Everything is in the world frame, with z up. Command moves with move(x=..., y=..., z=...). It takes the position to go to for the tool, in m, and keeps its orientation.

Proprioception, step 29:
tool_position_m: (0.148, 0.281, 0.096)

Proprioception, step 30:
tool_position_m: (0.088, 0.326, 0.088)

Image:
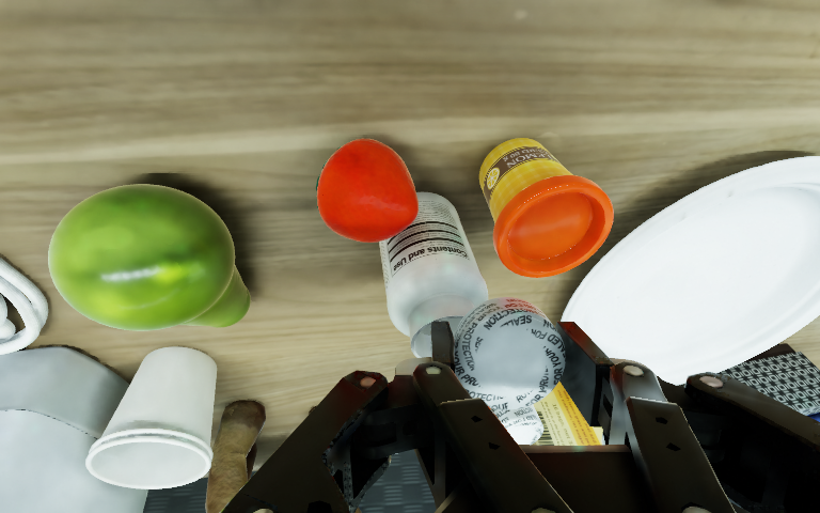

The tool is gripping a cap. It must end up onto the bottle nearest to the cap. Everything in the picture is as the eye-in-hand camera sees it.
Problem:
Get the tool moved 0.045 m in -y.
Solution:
move(x=0.088, y=0.281, z=0.088)
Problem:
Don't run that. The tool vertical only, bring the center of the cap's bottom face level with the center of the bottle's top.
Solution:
move(x=0.088, y=0.326, z=0.079)
